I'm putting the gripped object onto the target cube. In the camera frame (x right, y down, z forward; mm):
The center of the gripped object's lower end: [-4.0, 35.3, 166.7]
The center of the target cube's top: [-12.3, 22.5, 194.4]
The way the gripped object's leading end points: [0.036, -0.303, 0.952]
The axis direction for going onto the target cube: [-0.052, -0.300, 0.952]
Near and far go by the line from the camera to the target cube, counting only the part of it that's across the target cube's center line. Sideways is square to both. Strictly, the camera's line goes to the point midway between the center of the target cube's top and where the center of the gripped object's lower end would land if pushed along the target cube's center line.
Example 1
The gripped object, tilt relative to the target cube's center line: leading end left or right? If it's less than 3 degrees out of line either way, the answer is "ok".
right
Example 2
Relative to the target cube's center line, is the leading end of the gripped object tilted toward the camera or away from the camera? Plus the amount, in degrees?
0 degrees
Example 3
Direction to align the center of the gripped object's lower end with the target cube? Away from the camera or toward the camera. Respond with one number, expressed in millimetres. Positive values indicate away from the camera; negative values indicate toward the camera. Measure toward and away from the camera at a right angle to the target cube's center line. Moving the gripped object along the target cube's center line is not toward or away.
-3.9
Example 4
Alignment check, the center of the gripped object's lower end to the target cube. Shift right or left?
left
